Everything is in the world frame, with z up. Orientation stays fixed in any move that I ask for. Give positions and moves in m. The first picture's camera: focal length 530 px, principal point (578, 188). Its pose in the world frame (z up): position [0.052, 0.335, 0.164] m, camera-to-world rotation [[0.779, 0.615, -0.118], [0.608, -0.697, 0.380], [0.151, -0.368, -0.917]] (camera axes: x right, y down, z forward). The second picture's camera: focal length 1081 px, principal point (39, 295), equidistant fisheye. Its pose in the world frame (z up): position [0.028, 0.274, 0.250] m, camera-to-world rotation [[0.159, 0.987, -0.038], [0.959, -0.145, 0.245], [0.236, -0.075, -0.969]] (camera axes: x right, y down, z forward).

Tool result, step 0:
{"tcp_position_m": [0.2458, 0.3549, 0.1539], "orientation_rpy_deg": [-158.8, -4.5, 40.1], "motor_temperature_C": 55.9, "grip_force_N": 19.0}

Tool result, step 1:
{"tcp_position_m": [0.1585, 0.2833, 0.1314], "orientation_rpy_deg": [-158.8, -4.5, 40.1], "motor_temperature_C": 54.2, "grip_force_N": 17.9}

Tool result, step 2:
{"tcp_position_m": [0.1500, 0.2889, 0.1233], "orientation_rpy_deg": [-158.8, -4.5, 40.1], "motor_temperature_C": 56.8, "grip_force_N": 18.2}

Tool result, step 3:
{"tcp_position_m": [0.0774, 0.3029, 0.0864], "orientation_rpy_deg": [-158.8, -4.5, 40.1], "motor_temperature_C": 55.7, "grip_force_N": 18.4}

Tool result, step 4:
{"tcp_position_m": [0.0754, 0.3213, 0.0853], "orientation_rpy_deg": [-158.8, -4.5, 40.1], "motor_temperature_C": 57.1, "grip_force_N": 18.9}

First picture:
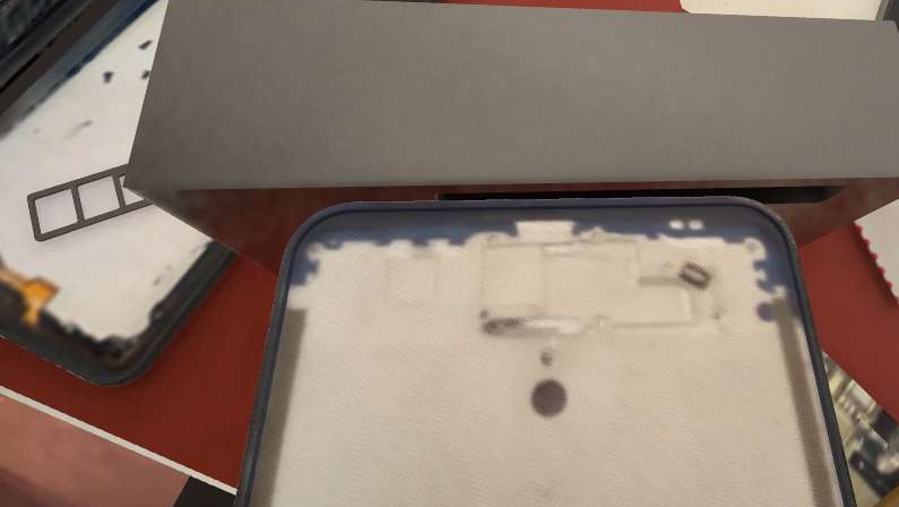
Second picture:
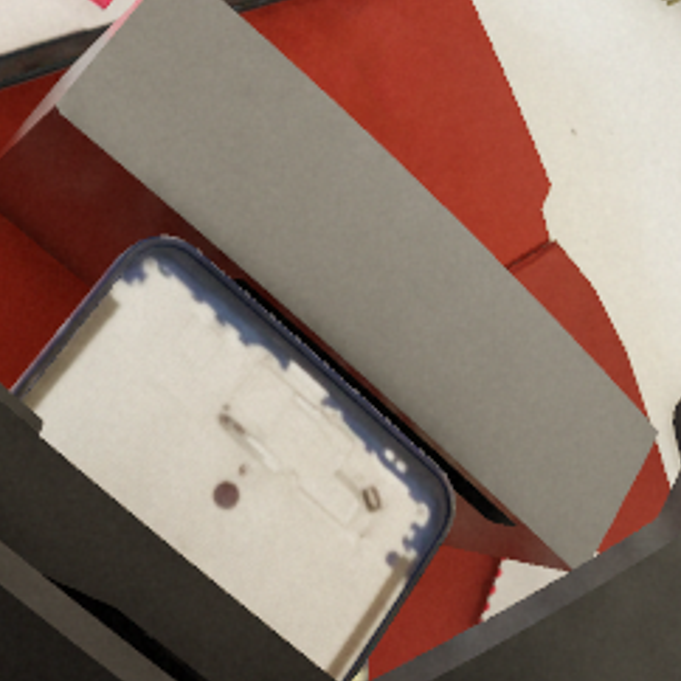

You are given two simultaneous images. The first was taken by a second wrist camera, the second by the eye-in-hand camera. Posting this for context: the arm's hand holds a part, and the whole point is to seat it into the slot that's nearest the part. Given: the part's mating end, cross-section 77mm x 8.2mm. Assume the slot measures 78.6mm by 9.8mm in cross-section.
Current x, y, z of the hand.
[0.0754, 0.3213, 0.0853]

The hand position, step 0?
[0.2458, 0.3549, 0.1539]
